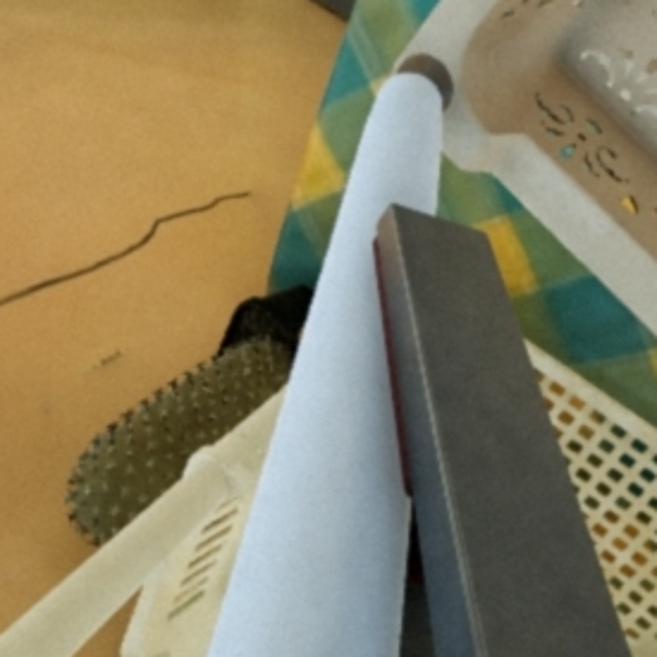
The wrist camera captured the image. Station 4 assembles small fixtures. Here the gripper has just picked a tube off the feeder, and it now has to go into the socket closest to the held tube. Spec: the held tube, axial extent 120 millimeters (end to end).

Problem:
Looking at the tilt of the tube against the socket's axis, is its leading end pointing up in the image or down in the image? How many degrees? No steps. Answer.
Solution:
23° up
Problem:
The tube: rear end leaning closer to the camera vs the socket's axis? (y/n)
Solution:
yes
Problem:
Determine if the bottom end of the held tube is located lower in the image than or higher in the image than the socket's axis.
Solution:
lower
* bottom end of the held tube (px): [410, 101]
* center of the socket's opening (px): [424, 86]
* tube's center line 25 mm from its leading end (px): [399, 156]
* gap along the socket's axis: 0.008 m
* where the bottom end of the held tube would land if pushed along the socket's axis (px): [425, 95]
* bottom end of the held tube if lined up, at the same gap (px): [409, 91]
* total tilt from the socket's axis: 28°
